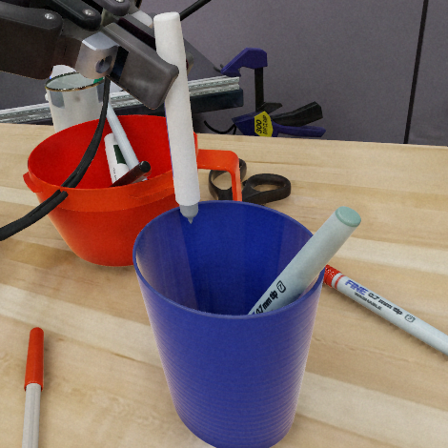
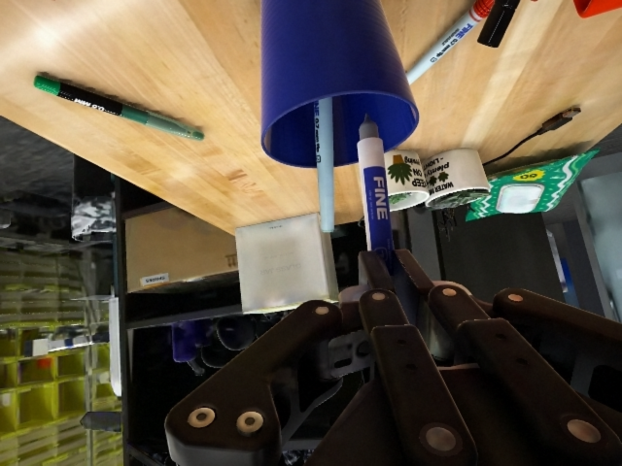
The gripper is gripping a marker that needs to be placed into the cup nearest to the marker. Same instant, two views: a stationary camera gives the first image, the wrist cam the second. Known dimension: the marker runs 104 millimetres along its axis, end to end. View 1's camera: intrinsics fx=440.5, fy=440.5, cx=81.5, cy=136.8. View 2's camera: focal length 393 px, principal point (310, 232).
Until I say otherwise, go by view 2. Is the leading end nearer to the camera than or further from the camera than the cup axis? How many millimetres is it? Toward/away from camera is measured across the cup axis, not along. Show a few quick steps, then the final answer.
View 2: leading end at (366, 113), cup at (339, 137)
View 1: leading end at (190, 223), cup at (222, 248)
Let g be the gap along the axis, d the offset away from view 2's camera, and s the offset to the right in view 2
s ≈ 15.0 mm
In view 2 it looks -8.3 mm out along the axis: 0.9 g + 0.43 d - 0.02 s = -8.3
In view 1 it looks -14.5 mm across the axis (right is positive): 0.97 d + 0.25 s = -14.5
Solving: g = 0.1 mm, d = -18.8 mm
Answer: Nearer, 18.8 mm

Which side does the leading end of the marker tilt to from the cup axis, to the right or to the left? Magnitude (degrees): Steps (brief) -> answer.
Leading end at (366, 113)
50 mm back along its center line: (376, 216)
If it were straight, that would be at (385, 215)
The difference has a component of 8.7 px to the left
At about 2.31 px/mm, that's 8.7 / 2.31 = 3.8 mm
Its tail end leans asin(3.8 / 50) = 4° that way, so its leading end points to the right
Answer: Right, 4 deg

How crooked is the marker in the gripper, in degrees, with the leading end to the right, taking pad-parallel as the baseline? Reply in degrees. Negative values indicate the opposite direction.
0

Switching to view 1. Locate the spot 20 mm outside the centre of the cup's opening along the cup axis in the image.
(220, 210)

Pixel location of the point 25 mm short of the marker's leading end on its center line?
(185, 181)

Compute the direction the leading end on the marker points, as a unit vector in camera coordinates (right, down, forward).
[0.20, 0.88, 0.43]

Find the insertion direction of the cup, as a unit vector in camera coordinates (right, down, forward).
[0.16, 0.91, 0.38]

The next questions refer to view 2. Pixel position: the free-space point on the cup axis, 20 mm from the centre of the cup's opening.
(345, 172)

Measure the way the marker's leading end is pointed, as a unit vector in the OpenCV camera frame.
[-0.06, -0.98, 0.21]

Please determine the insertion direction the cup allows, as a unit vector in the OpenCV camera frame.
[-0.13, -0.97, 0.22]

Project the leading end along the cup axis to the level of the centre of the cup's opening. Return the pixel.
(366, 113)

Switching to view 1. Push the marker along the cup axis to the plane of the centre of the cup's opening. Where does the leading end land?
(190, 223)
